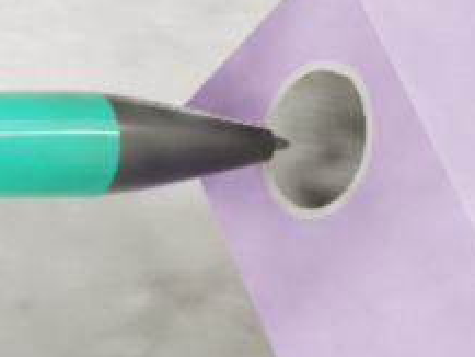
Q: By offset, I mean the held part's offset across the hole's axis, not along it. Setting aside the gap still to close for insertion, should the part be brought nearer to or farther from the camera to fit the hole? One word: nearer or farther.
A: nearer

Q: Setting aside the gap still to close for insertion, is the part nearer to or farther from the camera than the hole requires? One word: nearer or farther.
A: farther

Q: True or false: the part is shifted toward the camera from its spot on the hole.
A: False

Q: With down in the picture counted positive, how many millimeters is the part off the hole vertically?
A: 1 mm

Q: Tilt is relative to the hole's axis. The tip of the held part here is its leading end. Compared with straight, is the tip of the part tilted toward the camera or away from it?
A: The tip is tilted 7° toward the camera.

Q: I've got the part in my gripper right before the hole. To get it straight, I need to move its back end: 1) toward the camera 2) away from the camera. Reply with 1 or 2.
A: 1

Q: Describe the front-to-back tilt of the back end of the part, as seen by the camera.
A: Leaning away from the camera

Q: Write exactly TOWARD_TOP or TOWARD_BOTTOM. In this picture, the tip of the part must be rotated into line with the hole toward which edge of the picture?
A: TOWARD_BOTTOM

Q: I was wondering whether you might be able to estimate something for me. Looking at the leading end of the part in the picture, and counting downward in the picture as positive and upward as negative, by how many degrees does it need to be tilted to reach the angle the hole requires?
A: +8°
